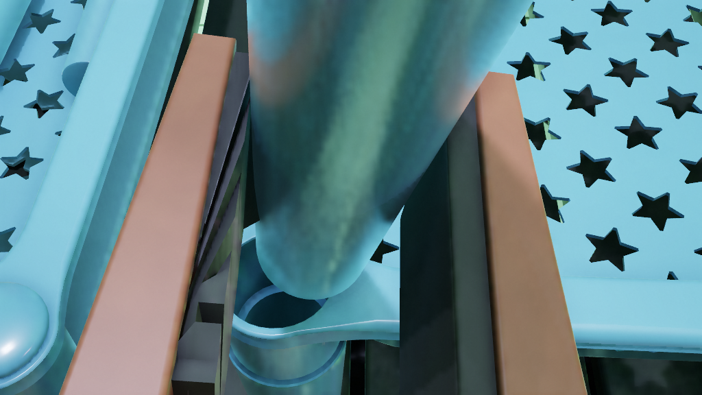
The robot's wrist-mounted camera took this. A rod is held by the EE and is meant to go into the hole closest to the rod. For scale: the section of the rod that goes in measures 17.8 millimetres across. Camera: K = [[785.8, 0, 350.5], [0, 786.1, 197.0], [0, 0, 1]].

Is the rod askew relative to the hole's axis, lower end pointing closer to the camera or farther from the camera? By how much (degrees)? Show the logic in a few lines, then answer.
If it were straight, the rod would be seen about 35° from end-on
It's seen about 16° from end-on
Its upper end leans 35 - 16 = 19° closer to the camera, so its lower end points farther from the camera
So: 19 degrees farther

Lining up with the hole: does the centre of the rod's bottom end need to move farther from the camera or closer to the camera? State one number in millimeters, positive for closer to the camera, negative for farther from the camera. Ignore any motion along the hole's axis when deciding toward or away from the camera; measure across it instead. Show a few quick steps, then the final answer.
Lower end at (312, 246), hole at (277, 277)
Gap along the axis ≈ 13.0 mm
Pushed straight in, it lands at (316, 289)
Its miss has a component of 17.5 px closer to the camera
Scale that way ≈ 4.95 px/mm
Offset = 17.5 / 4.95 = 3.5 mm
So: -3.5

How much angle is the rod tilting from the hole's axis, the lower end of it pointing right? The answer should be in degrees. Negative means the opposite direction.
-5

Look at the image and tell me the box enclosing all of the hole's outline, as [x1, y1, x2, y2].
[221, 231, 332, 326]

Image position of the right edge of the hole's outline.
(333, 269)

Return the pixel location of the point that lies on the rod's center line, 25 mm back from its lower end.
(326, 193)

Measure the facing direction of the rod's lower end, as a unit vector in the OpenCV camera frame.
[-0.12, 0.33, 0.94]

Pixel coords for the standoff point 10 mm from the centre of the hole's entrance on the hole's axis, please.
(271, 244)

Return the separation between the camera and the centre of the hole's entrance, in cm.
13.7 cm
